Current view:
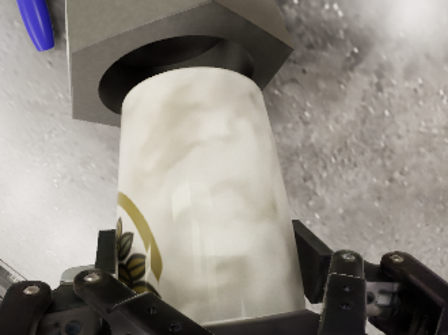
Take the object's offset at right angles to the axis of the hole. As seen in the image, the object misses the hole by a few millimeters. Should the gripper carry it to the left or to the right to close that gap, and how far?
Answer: To the left, 5.0 mm
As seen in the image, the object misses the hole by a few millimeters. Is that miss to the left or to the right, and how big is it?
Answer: To the right, 5.0 mm
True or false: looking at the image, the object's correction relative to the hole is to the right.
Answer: False
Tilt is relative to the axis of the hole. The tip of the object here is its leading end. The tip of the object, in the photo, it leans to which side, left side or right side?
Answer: right
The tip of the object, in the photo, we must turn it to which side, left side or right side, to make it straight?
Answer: left
